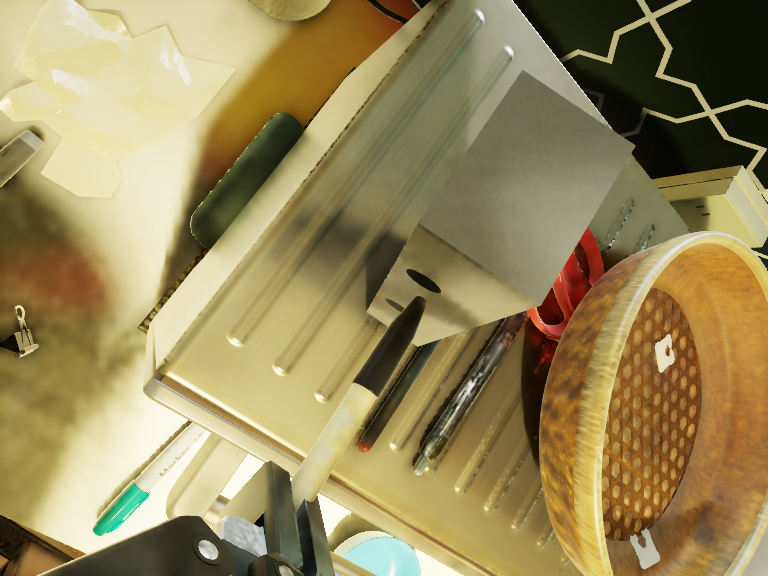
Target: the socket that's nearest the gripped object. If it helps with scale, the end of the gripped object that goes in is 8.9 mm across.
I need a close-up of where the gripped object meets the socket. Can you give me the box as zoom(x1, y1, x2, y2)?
zoom(340, 240, 500, 400)
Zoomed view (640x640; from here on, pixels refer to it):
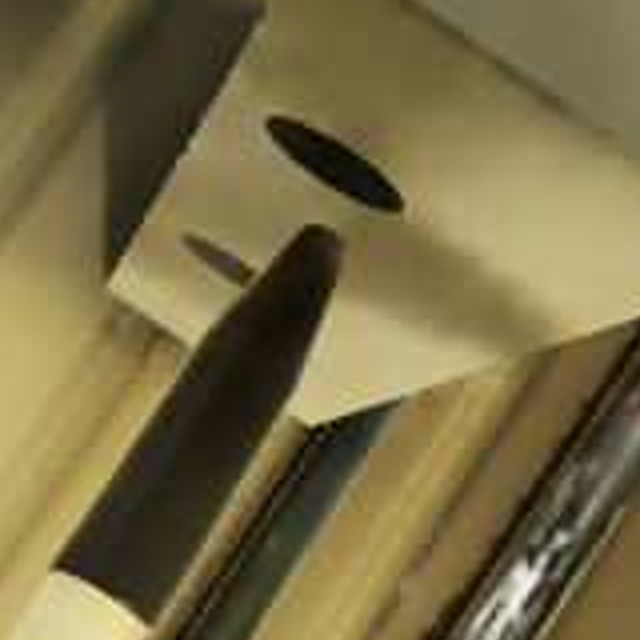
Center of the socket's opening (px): (333, 165)
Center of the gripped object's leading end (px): (327, 237)
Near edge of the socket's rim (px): (345, 146)
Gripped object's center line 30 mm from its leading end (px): (127, 556)
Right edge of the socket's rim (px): (403, 210)
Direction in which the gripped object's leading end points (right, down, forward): [0.52, -0.77, 0.37]
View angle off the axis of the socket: 75°
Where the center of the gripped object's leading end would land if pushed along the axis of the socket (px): (361, 184)
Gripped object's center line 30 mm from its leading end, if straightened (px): (116, 559)

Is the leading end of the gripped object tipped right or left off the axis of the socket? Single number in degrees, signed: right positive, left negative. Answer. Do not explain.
-1

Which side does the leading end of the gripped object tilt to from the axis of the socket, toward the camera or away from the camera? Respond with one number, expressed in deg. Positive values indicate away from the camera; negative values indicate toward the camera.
10

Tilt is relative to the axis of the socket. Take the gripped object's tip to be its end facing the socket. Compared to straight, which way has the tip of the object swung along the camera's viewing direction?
Away from the camera

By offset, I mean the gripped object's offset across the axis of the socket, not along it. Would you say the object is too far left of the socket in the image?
No

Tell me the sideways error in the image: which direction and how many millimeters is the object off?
Right, 3 mm
